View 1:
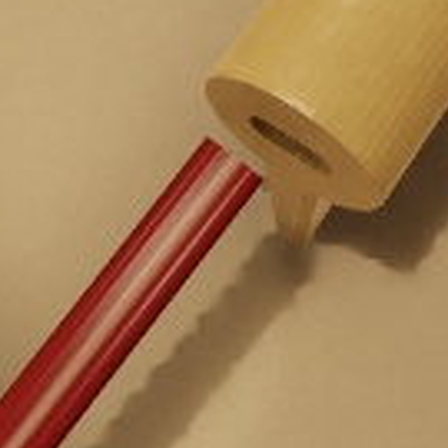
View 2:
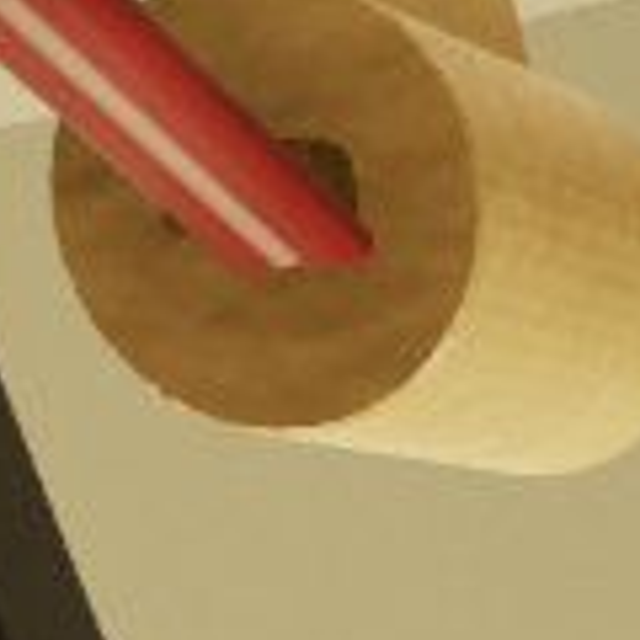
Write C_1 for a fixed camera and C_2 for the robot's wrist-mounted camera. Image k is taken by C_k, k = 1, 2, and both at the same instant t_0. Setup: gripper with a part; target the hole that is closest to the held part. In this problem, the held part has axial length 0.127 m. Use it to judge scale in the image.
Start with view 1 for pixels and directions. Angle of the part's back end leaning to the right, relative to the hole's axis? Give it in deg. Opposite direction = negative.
-2
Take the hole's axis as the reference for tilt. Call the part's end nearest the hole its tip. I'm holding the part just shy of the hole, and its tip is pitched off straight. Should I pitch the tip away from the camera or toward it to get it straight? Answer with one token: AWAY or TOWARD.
AWAY
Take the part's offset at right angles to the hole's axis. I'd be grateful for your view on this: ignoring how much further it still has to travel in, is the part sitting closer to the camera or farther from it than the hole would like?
closer
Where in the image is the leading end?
(235, 158)
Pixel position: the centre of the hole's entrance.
(290, 145)
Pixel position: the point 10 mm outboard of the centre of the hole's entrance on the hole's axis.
(223, 240)
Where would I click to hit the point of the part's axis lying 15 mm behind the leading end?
(121, 305)
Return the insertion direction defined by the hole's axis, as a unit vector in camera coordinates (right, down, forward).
[0.57, -0.74, 0.35]
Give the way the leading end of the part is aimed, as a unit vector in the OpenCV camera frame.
[0.61, -0.77, 0.18]
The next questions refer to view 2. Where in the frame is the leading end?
(296, 245)
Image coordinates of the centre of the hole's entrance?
(257, 193)
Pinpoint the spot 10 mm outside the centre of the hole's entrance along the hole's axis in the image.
(171, 167)
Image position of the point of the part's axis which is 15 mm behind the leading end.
(181, 137)
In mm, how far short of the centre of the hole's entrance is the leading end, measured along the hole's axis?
4.3 mm
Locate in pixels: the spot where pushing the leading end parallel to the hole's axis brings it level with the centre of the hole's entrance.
(331, 255)
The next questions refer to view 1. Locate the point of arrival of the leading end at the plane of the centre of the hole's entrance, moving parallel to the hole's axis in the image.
(264, 117)
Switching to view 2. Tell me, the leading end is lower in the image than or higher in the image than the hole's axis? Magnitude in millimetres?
1.6 mm lower
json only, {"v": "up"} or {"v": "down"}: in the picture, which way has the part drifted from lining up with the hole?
{"v": "down"}
